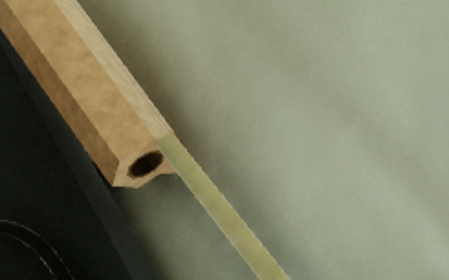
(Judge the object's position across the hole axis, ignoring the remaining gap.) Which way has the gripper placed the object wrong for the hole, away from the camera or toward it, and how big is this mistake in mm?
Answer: Toward the camera, 4.9 mm.
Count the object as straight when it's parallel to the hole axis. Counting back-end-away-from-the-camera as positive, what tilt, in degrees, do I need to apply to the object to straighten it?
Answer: 6 degrees
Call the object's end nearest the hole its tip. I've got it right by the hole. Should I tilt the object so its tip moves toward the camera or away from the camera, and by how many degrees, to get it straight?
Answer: Tip toward the camera, 6°
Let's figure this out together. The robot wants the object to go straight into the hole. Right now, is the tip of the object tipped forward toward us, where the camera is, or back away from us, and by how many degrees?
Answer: Back away from us, 6 degrees.
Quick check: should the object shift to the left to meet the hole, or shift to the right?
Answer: It should shift to the left.
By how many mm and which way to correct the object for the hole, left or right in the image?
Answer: 6.2 mm left
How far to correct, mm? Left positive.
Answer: 6.2 mm
